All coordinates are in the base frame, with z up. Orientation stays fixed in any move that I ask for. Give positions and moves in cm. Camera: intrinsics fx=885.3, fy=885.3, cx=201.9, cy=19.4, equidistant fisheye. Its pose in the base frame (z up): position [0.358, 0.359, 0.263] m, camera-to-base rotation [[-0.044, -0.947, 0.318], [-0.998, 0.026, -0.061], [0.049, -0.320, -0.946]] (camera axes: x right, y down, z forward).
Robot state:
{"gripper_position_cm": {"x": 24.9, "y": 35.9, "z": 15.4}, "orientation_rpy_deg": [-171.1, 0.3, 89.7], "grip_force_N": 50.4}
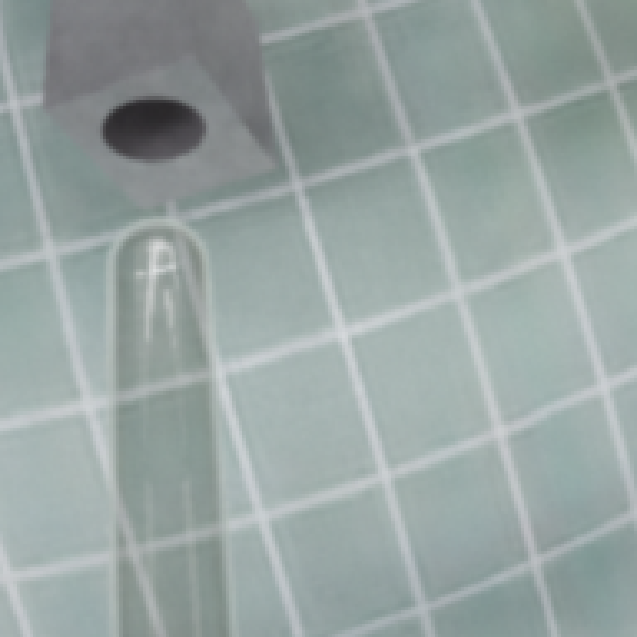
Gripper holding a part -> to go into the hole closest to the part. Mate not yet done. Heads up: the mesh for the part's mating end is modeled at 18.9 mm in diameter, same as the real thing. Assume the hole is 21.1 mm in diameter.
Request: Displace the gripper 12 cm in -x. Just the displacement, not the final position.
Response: {"x": -12.0, "y": 0.0, "z": 0.0}
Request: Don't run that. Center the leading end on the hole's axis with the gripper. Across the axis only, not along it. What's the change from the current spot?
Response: {"x": 0.1, "y": 0.0, "z": 0.2}
